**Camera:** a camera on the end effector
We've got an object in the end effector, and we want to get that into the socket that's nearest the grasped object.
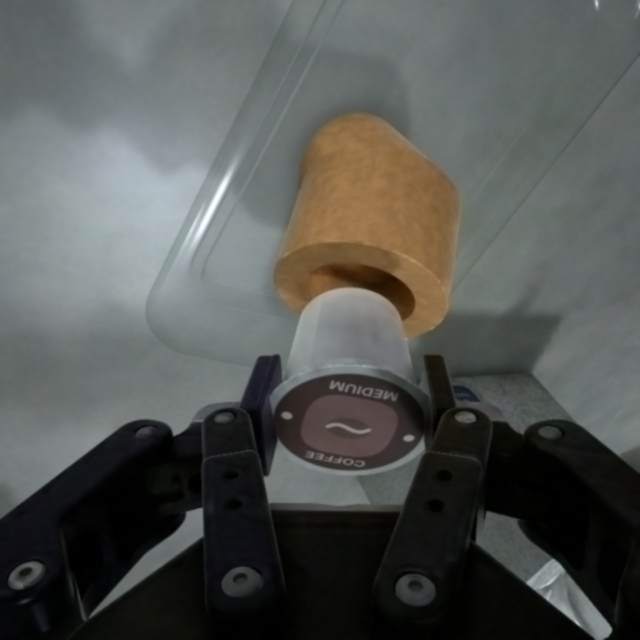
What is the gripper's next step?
Swing the object's back end 8 degrees left and 20 degrees farther from the camera, pivoting on its leading end. Then push it straight in.
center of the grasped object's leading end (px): (350, 327)
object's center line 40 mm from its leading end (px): (348, 416)
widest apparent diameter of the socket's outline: 114 px
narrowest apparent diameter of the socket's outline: 60 px
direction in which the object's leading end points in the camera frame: [0.05, -0.65, 0.75]
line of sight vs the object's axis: 42 degrees
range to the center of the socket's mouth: 20.7 cm
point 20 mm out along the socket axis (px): (347, 345)
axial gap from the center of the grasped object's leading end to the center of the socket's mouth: 13.1 mm
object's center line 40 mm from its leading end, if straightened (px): (325, 435)
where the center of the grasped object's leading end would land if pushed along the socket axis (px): (357, 296)
